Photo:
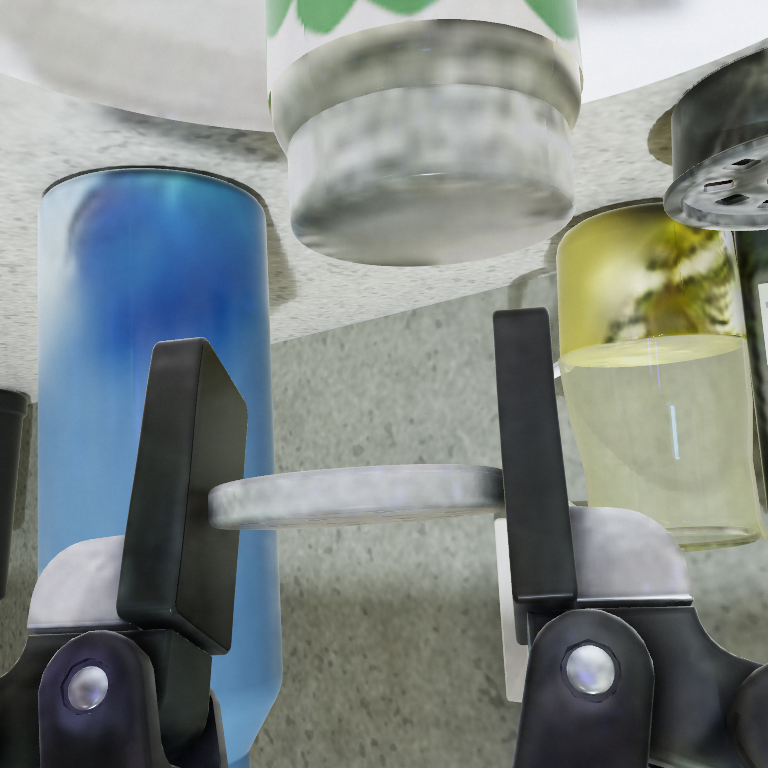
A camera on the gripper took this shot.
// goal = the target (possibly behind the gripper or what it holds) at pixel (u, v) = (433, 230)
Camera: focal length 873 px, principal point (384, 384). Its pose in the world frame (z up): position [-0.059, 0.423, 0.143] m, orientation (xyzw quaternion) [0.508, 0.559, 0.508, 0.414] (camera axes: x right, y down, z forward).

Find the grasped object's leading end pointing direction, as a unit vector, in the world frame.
[0.06, 0.00, -1.00]
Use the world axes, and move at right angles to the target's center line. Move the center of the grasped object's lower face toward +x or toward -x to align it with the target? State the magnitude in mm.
+x, 5.1 mm
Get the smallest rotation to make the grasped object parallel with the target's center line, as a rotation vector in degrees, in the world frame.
[0, 3, 0]
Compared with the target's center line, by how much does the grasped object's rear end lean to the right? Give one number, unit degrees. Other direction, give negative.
1
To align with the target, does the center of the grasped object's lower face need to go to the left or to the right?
Right
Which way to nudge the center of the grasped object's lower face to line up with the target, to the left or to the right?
Right
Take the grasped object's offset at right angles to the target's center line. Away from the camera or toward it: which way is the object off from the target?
toward
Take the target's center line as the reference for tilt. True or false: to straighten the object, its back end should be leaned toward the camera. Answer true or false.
false
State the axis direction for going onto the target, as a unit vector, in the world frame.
[0.00, 0.00, -1.00]
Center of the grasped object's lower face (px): (359, 481)
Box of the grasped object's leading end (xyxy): [208, 462, 508, 495]
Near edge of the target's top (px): (438, 176)
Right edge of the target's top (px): (575, 221)
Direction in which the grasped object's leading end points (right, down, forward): [-0.06, -0.98, 0.20]
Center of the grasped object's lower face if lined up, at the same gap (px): (448, 478)
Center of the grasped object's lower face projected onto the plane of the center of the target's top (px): (346, 218)
